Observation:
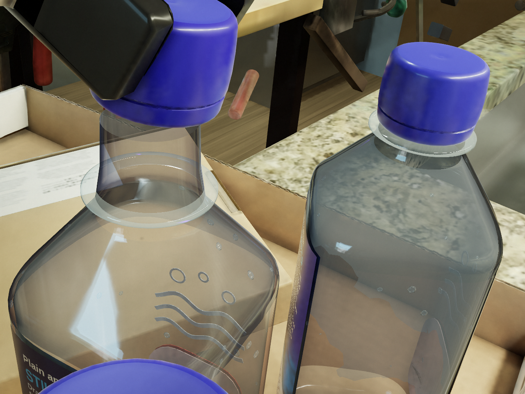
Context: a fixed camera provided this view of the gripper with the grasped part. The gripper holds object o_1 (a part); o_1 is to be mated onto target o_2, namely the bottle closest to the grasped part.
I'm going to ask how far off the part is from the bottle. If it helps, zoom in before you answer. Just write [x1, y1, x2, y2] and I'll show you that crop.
[20, 0, 250, 230]
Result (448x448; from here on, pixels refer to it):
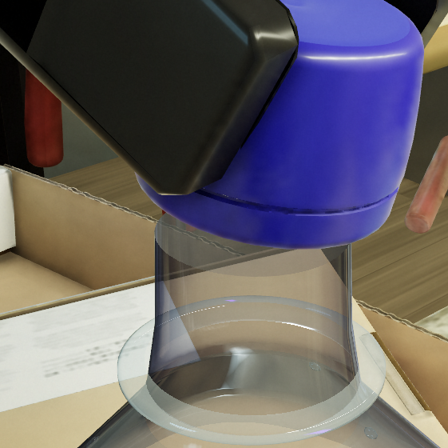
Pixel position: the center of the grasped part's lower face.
(264, 190)
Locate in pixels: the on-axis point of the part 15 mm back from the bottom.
(283, 64)
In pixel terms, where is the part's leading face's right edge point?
(389, 209)
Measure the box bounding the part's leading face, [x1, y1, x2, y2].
[133, 136, 389, 252]
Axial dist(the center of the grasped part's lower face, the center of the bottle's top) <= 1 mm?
No
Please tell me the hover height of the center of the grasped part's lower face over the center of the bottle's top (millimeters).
5.6
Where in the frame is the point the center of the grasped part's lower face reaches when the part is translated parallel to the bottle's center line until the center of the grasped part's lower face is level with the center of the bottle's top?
(264, 234)
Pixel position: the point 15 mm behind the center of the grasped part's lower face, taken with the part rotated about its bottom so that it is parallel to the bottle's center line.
(264, 61)
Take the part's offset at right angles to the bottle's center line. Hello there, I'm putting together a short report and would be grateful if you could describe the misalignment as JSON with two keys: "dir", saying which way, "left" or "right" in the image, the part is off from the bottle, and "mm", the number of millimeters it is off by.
{"dir": "right", "mm": 1.3}
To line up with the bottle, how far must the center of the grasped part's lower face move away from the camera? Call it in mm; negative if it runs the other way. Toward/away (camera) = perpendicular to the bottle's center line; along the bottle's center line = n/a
1.1
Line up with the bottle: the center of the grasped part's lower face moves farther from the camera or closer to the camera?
Farther
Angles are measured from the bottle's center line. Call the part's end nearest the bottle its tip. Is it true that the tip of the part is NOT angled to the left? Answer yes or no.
no
